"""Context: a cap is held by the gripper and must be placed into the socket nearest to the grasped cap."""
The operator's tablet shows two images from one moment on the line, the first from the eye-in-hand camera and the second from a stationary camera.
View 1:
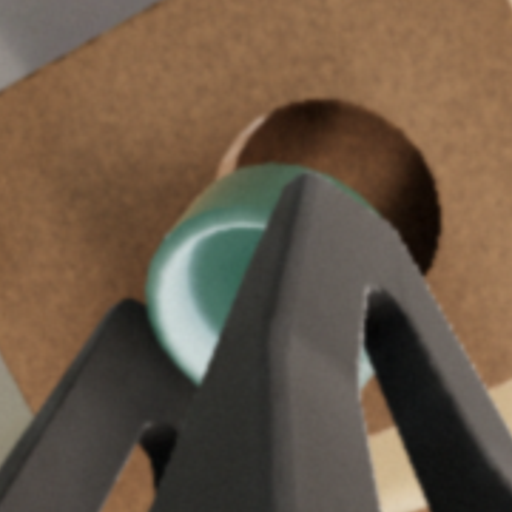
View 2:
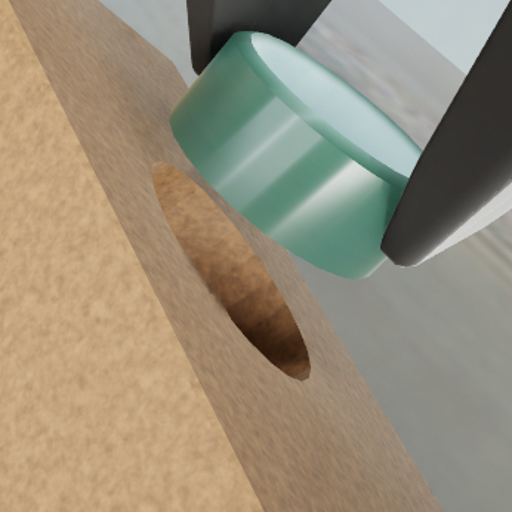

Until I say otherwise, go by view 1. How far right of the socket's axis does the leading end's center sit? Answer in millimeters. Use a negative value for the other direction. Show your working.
Leading end at (289, 269), socket at (324, 217)
Gap along the axis ≈ 8.9 mm
Pushed straight in, it lands at (307, 252)
Its miss has a component of 16.4 px left
Scale that way ≈ 7.66 px/mm
Offset = 16.4 / 7.66 = 2.1 mm
Answer: -2.1
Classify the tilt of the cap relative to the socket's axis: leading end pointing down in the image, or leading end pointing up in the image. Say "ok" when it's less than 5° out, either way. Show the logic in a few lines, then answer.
Leading end at (289, 269)
10 mm back along its center line: (265, 312)
If it were straight, that would be at (266, 291)
The difference has a component of 22.4 px down in the image
At about 8.55 px/mm, that's 22.4 / 8.55 = 2.6 mm
Its rear end leans asin(2.6 / 10) = 15° that way, so its leading end points up in the image
Answer: up
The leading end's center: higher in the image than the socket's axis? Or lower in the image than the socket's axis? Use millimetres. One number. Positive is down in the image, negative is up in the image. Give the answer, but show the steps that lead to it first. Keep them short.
Leading end at (289, 269), socket at (324, 217)
Gap along the axis ≈ 8.9 mm
Pushed straight in, it lands at (307, 252)
Its miss has a component of 36.0 px down in the image
Scale that way ≈ 7.68 px/mm
Offset = 36.0 / 7.68 = 4.7 mm
Answer: 4.7
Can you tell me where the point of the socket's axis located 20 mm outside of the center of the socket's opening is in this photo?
(281, 253)
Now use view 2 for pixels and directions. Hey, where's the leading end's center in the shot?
(270, 187)
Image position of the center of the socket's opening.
(232, 266)
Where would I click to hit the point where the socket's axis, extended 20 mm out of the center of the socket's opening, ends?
(386, 166)
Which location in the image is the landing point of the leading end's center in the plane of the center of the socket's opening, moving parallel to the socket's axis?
(204, 231)
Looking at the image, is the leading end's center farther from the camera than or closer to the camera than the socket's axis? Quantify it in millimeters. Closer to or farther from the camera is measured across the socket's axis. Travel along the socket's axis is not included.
closer, 1.2 mm
